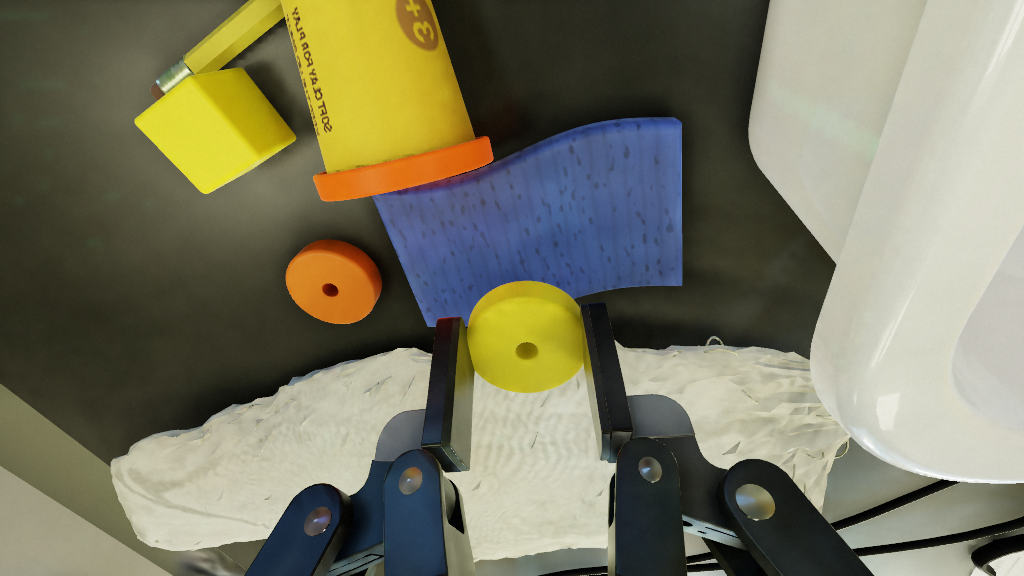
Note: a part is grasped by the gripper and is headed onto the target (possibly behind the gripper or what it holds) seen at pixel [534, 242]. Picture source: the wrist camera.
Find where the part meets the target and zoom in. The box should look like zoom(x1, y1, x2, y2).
zoom(270, 0, 810, 540)
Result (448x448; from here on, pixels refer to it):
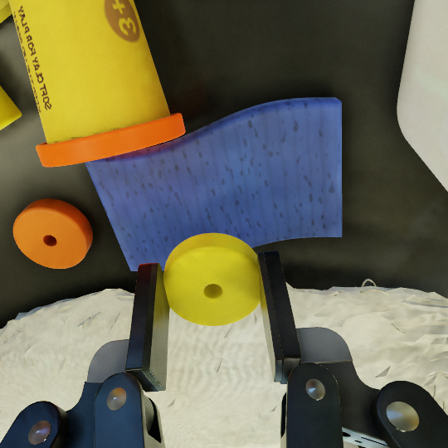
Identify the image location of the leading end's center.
(212, 272)
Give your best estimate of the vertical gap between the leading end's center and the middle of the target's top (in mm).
35 mm
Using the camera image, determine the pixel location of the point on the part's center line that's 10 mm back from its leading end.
(213, 289)
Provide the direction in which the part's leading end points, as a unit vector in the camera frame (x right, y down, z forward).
[0.02, -0.54, 0.84]
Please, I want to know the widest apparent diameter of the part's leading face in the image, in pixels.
96 px
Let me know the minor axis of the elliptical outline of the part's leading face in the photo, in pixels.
76 px
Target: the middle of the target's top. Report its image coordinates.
(219, 201)
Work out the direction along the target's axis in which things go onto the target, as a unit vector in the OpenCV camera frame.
[0.03, -0.55, 0.84]
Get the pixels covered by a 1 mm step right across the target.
2.3
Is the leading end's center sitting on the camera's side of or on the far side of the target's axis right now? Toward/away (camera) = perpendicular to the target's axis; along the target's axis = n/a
far side
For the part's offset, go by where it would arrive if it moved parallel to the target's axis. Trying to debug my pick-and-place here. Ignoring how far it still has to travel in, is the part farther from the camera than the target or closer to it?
Farther
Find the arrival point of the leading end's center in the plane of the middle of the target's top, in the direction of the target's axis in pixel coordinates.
(213, 224)
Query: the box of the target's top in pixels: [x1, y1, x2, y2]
[76, 89, 348, 279]
